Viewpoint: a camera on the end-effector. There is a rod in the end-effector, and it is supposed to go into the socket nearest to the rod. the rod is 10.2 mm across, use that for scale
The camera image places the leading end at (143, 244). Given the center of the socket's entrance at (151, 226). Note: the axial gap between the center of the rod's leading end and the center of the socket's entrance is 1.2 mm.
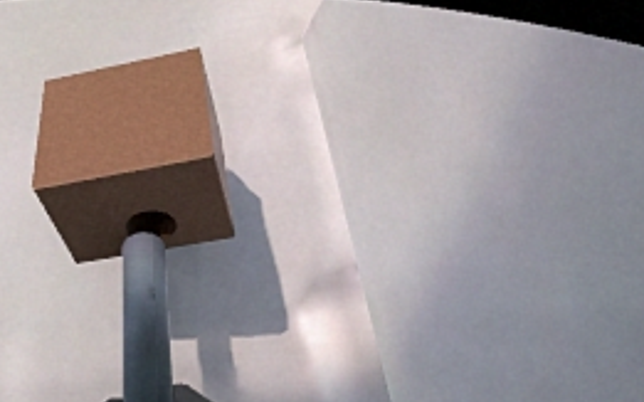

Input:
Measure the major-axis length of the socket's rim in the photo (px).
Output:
51 px
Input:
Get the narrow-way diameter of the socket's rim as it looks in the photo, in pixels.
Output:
31 px
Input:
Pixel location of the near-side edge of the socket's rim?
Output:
(150, 210)
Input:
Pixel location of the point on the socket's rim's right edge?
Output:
(177, 225)
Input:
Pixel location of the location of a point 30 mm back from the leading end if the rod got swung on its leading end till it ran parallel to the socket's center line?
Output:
(146, 361)
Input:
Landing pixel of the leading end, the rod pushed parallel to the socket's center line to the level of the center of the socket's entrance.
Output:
(143, 240)
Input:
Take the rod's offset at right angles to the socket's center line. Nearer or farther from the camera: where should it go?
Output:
nearer
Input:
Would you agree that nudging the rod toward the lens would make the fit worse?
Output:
No
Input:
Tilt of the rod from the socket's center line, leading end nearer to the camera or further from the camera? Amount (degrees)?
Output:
further, 1.5°
